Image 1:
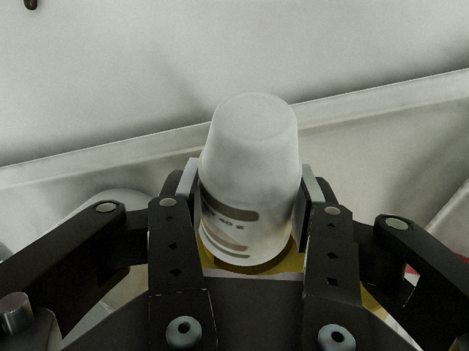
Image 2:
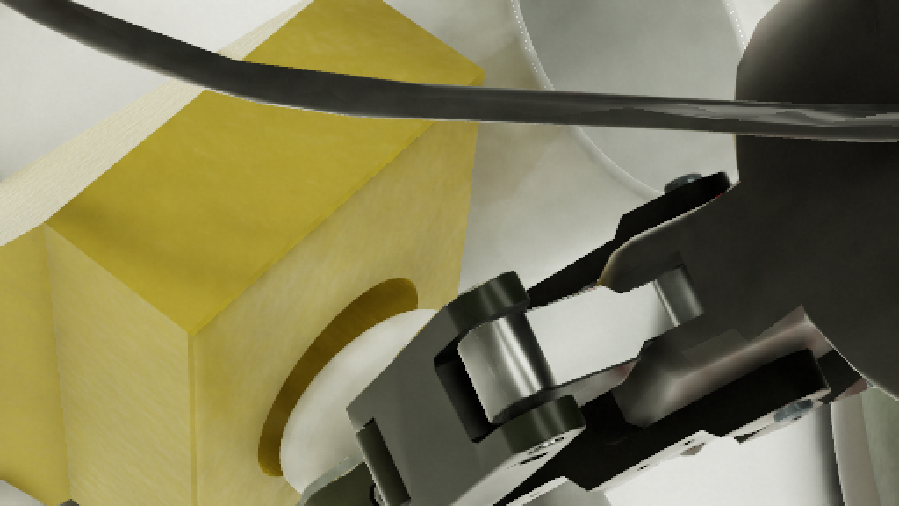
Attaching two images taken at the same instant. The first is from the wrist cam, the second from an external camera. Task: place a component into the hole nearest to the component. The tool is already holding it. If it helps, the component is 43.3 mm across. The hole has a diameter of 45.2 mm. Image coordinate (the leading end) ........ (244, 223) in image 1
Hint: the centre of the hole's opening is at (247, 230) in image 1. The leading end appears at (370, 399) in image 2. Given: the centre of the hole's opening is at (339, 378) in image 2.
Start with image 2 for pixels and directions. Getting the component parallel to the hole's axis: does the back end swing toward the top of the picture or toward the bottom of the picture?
Up
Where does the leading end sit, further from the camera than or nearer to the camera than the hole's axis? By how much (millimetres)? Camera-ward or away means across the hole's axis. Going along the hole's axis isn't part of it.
Further, 0.6 mm
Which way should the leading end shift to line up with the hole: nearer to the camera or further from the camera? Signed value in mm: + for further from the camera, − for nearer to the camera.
-0.6
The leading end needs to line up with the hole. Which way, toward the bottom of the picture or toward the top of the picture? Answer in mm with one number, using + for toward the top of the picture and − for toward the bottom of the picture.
-0.3
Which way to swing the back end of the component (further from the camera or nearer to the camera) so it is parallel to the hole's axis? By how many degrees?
Further, 9°
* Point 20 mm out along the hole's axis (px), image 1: (241, 208)
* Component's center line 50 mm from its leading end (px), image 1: (251, 153)
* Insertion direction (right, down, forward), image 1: [0.17, 0.60, 0.78]
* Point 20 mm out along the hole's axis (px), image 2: (420, 439)
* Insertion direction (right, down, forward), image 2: [-0.76, -0.55, 0.34]
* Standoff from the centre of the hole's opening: 7.2 mm
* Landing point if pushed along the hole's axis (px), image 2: (341, 377)
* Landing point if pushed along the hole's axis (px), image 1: (246, 230)
